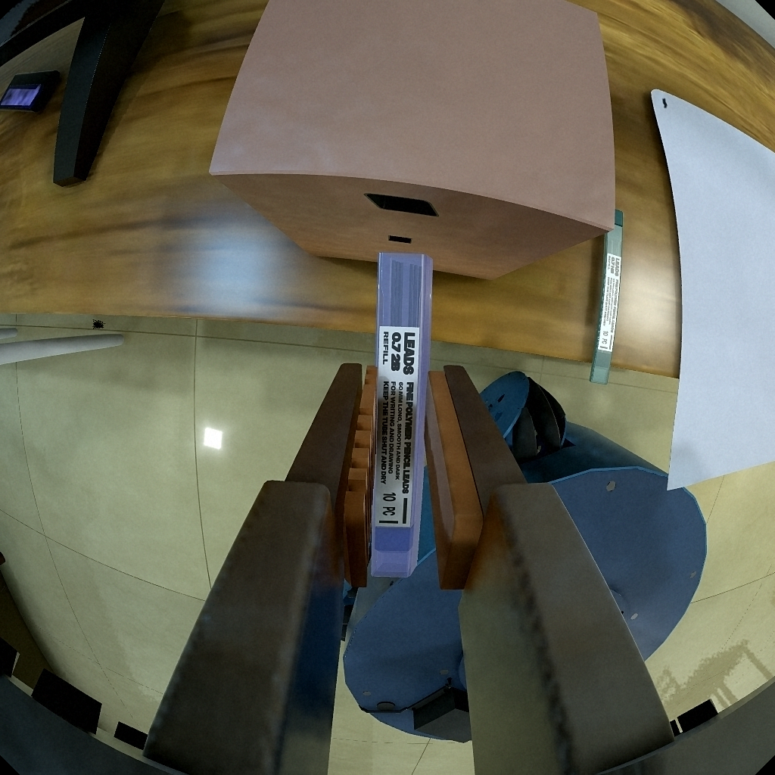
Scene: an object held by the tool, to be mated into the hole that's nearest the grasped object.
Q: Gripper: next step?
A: Tilt the object's rear end 6° to the left, pivoting on its leading end. Move the object 1.9 mm to the left and 2.0 mm nearer to the camera. Then push it straight in.
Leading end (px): (406, 255)
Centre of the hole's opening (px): (403, 205)
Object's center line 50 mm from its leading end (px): (397, 502)
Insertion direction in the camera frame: [0.13, -0.98, -0.17]
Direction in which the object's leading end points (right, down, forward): [0.03, -0.99, -0.16]
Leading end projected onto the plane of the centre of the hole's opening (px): (412, 209)
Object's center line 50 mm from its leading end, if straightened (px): (372, 499)
